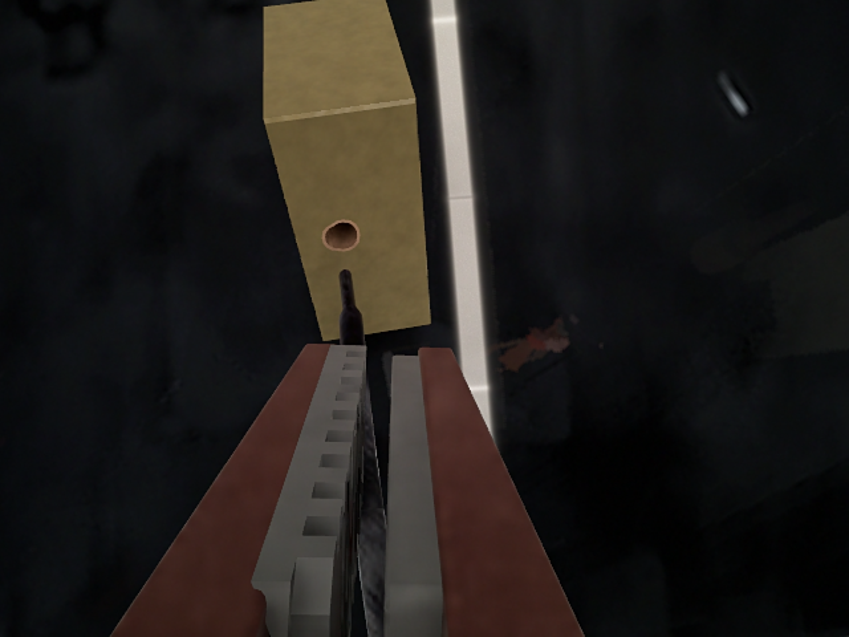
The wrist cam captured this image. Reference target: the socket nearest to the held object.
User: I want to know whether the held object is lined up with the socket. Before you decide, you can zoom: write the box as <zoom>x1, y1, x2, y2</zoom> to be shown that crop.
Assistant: <zoom>270, 200, 420, 350</zoom>
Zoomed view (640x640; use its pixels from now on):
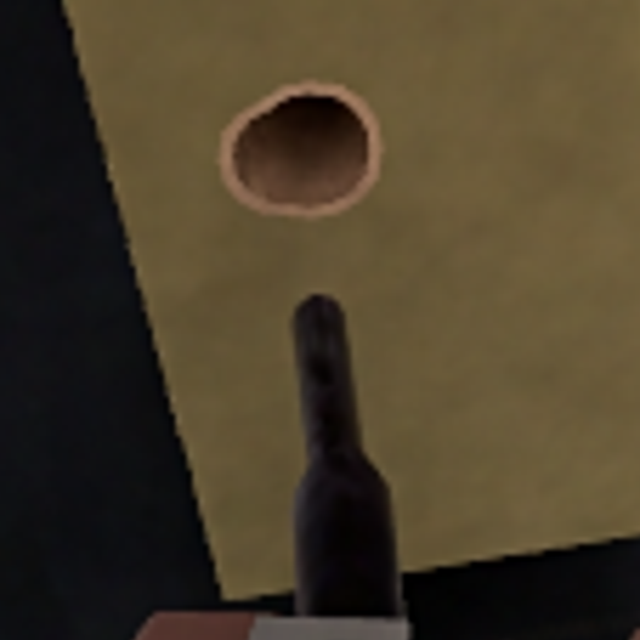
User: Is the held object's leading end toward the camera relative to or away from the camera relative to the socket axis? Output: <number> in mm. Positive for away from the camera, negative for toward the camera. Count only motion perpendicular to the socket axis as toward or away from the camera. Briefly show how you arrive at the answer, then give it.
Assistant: Leading end at (317, 319), socket at (304, 151)
Gap along the axis ≈ 2.5 mm
Pushed straight in, it lands at (312, 274)
Its miss has a component of 122.9 px away from the camera
Scale that way ≈ 20.06 px/mm
Offset = 122.9 / 20.06 = 6.1 mm
=> 6.1
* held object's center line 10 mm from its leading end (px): (343, 506)
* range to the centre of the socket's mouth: 10.2 cm
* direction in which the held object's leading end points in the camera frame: [-0.18, -0.71, 0.69]
